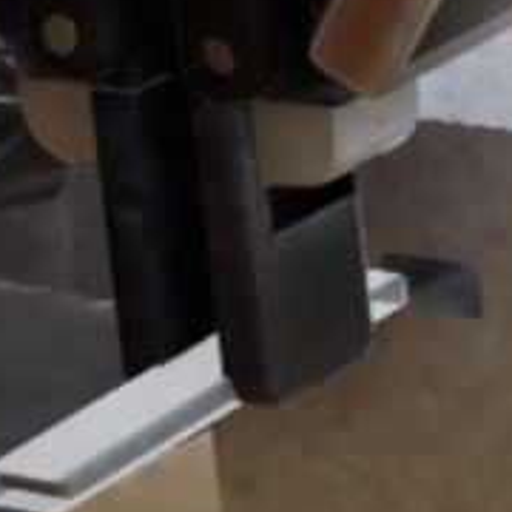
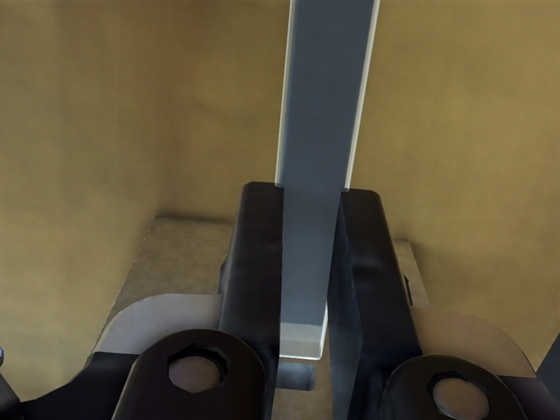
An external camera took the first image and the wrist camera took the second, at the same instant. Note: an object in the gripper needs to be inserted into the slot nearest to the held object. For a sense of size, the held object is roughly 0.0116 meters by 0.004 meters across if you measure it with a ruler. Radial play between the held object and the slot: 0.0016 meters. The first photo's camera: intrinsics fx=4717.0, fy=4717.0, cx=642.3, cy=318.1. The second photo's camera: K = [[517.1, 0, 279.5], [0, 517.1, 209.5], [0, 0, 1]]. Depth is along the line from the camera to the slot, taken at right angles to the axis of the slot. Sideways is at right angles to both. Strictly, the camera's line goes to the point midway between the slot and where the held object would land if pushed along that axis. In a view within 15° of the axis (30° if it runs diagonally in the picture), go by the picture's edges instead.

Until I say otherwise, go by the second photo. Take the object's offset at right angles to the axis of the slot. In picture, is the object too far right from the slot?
Yes
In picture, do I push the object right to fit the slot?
No
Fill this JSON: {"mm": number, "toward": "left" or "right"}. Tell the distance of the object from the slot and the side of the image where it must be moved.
{"mm": 1.6, "toward": "left"}
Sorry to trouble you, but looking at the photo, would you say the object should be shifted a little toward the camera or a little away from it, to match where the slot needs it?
away
